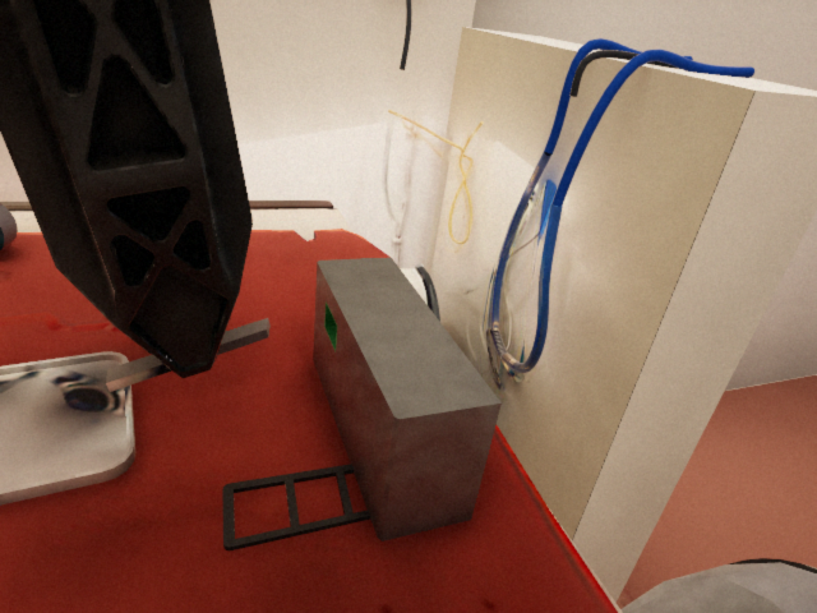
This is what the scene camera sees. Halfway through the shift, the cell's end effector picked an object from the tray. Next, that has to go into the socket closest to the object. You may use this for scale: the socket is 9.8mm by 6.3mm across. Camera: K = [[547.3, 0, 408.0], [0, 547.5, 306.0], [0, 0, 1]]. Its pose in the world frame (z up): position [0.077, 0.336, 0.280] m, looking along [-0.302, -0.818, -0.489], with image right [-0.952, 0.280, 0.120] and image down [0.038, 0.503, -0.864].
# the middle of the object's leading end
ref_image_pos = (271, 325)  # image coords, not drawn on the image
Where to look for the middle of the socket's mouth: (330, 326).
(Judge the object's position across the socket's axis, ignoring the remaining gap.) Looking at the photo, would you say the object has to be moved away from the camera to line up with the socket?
Yes

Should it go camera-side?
No.

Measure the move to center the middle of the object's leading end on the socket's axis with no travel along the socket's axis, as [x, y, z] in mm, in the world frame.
[0.2, -2.6, -3.1]

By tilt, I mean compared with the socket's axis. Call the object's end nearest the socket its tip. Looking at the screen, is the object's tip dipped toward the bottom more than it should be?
No

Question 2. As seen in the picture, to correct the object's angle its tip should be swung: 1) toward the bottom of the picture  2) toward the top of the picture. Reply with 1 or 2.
1

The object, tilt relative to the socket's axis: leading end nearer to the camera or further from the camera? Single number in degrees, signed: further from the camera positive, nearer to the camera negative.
1

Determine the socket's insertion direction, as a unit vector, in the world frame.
[-1.00, -0.07, 0.00]

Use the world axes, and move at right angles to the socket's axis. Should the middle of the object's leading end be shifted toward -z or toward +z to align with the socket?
-z
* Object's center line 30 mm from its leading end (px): (114, 377)
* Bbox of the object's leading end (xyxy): [268, 317, 275, 333]
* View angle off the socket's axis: 77 degrees
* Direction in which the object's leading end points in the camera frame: [0.88, -0.31, 0.37]
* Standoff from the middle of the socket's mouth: 13.0 mm
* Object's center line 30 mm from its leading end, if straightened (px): (106, 339)
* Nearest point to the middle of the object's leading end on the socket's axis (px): (270, 331)
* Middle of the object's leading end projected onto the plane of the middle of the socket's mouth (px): (334, 320)
